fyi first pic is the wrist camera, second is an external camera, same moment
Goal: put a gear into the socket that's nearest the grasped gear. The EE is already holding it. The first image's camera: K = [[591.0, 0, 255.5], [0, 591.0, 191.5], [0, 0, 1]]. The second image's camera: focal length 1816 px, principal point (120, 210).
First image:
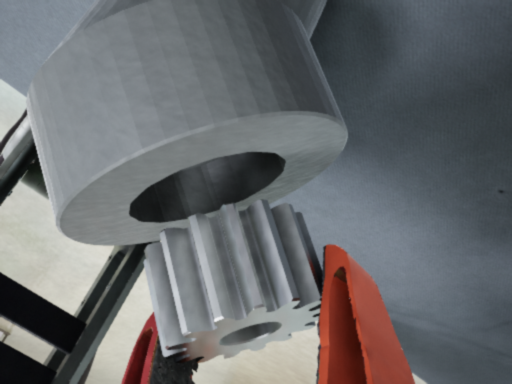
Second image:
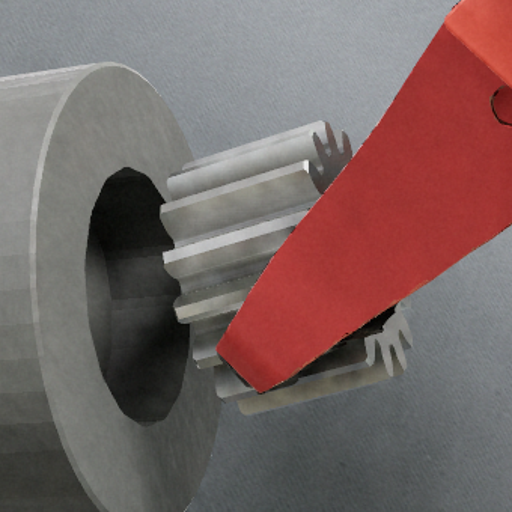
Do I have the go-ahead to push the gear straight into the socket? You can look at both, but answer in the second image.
Not yet. Swing the gear's tail end 10° down in the image, pivoting on its leading end. Then slide it straight in.
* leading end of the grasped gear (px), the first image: (224, 240)
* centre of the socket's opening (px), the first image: (209, 190)
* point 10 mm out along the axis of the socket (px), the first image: (220, 224)
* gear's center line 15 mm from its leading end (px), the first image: (239, 294)
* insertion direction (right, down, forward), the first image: [-0.33, -0.90, 0.28]
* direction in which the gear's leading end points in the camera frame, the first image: [-0.27, -0.86, 0.44]
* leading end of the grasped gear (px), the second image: (219, 289)
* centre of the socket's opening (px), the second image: (140, 296)
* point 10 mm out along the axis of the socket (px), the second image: (196, 291)
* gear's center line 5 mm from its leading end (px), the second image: (246, 281)
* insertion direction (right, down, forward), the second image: [-0.91, 0.10, 0.40]
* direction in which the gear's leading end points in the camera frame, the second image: [-0.87, 0.27, 0.40]
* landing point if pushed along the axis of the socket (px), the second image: (139, 296)
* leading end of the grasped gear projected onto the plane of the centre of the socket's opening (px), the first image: (207, 190)
